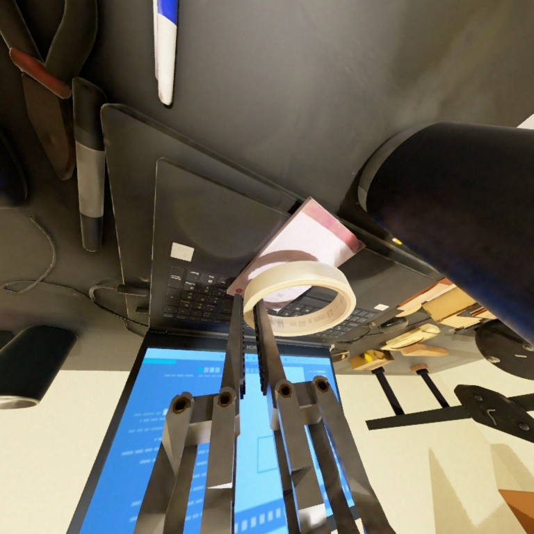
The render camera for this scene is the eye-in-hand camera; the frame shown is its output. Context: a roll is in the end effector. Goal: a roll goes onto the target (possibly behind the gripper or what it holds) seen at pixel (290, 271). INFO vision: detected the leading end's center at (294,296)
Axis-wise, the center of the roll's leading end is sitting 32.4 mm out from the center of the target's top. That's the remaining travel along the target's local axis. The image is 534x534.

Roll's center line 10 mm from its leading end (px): (295,305)
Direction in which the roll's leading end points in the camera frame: [-0.02, -0.69, 0.72]
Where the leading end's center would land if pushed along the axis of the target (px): (287,272)
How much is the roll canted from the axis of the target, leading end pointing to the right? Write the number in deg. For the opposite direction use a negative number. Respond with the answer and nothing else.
5.1
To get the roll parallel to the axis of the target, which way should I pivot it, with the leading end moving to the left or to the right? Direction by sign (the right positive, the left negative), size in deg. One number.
-5.1
